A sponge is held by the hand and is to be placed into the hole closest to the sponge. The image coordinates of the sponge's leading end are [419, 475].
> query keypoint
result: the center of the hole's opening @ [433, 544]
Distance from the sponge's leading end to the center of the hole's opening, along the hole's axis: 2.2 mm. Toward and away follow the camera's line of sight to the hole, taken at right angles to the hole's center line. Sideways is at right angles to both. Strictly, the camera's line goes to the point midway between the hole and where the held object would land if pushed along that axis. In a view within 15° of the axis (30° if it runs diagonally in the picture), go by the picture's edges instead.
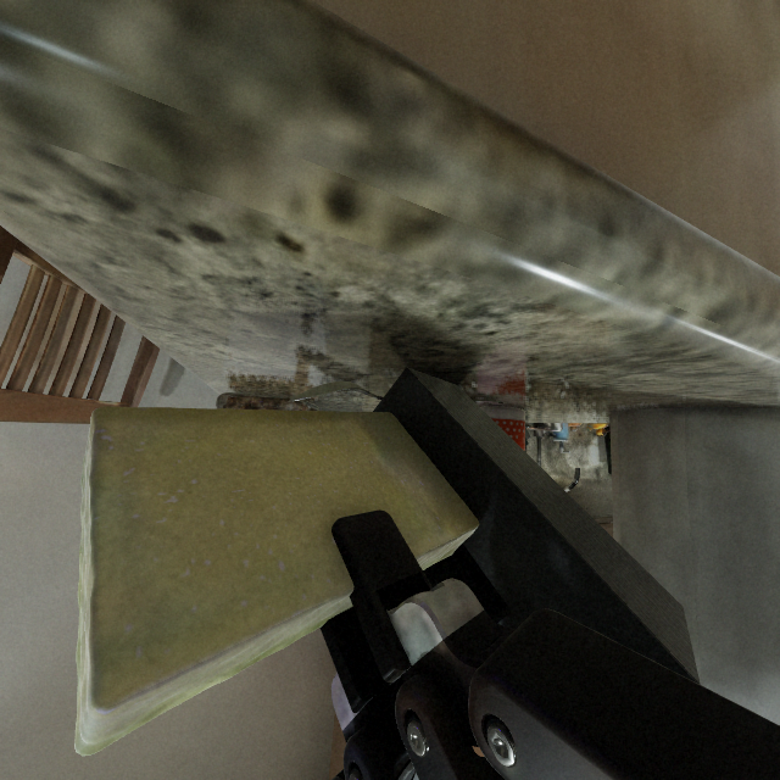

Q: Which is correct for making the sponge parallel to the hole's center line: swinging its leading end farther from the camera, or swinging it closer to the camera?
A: farther
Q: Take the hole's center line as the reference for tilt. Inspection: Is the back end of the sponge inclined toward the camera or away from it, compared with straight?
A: The back end is inclined 5° away from the camera.
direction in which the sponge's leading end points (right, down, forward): [0.69, 0.07, 0.72]
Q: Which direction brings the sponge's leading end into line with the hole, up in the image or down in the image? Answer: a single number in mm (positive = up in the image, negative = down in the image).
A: -30.3
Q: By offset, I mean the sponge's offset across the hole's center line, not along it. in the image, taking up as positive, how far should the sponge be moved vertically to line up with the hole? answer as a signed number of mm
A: -30.3 mm
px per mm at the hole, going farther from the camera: 1.8
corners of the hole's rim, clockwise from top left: [406, 463], [511, 612], [467, 645], [377, 496]
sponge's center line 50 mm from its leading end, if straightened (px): [341, 483]
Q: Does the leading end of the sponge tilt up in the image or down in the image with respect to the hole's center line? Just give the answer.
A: up
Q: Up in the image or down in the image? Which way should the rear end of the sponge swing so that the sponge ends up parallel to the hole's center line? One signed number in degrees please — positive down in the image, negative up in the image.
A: -3
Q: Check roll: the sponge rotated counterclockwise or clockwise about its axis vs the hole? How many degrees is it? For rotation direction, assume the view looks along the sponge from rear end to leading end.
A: counterclockwise, 1°
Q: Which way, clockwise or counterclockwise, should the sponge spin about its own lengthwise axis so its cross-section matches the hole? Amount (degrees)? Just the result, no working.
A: clockwise, 1°
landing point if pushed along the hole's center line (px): [422, 475]
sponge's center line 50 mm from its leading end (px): [334, 493]
